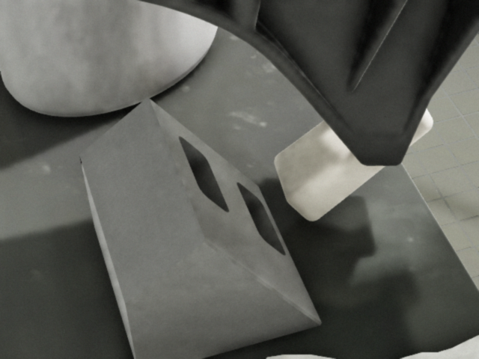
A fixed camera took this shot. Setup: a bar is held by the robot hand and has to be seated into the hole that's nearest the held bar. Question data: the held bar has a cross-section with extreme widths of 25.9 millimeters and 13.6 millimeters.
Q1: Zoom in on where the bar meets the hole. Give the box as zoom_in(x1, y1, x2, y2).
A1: zoom_in(210, 100, 390, 280)
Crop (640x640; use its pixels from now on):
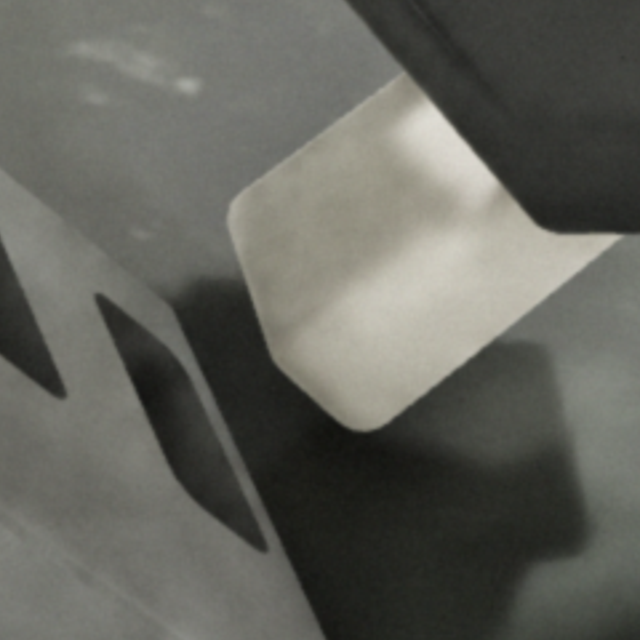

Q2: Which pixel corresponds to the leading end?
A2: (281, 327)

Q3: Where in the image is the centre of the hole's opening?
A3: (180, 421)

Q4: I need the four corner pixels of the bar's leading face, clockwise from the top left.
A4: (211, 210), (298, 295), (355, 451), (264, 362)

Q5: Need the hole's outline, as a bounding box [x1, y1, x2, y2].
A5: [86, 281, 277, 565]

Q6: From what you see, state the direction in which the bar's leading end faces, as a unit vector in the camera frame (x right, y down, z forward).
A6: [-0.76, 0.60, 0.24]

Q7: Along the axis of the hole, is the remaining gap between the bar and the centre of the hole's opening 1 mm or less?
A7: No

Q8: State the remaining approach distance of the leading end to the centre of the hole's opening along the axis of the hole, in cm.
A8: 1.15 cm

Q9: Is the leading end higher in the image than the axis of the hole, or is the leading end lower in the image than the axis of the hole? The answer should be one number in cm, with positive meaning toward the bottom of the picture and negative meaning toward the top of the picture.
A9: -0.11

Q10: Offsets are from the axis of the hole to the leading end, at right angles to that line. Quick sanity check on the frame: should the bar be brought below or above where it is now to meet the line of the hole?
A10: Below

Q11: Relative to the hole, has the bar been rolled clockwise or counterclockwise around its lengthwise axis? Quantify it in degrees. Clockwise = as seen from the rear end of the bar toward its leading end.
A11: Clockwise, 13°

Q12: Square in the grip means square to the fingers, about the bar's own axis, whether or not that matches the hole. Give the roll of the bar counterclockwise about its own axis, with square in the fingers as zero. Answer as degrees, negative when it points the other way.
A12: -9

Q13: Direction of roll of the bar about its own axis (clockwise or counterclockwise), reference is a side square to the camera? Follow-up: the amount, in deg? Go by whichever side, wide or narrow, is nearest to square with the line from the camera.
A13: Counterclockwise, 33°

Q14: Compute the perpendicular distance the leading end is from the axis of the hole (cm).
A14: 0.25 cm
